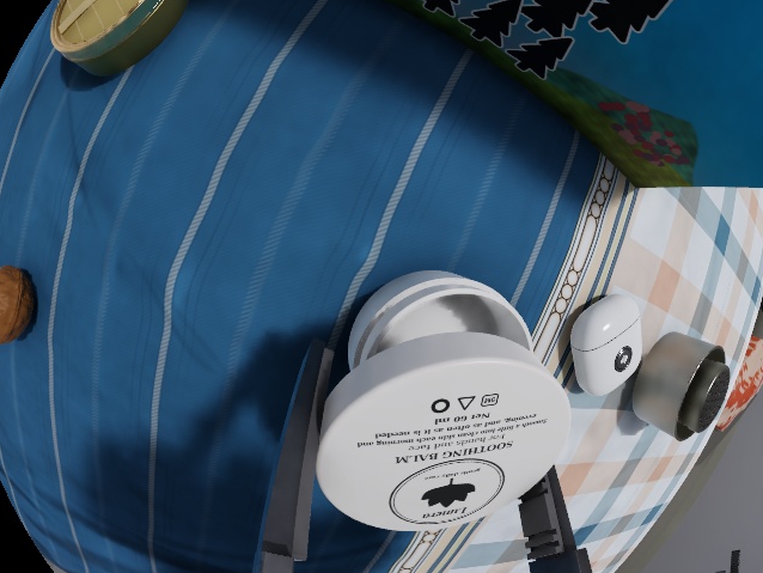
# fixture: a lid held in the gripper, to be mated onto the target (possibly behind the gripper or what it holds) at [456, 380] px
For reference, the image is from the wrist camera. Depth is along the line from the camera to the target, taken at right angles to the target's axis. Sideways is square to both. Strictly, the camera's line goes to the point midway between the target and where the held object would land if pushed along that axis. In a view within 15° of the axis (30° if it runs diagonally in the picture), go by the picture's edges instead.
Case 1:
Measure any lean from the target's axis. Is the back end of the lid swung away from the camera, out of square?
Yes
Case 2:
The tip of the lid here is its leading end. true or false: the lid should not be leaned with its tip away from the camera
false
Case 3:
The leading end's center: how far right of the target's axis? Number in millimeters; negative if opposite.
-14.2
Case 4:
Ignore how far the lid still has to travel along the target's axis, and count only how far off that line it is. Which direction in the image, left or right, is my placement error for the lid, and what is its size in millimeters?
Left, 14.2 mm
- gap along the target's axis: 22.1 mm
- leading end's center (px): (442, 437)
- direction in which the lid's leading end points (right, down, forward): [-0.25, -0.35, 0.90]
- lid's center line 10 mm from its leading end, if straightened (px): (455, 458)
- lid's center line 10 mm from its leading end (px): (451, 464)
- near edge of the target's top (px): (406, 306)
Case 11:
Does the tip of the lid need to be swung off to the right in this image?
No.
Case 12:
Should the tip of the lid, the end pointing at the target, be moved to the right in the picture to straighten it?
No
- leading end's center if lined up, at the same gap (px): (485, 412)
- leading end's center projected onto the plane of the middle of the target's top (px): (419, 401)
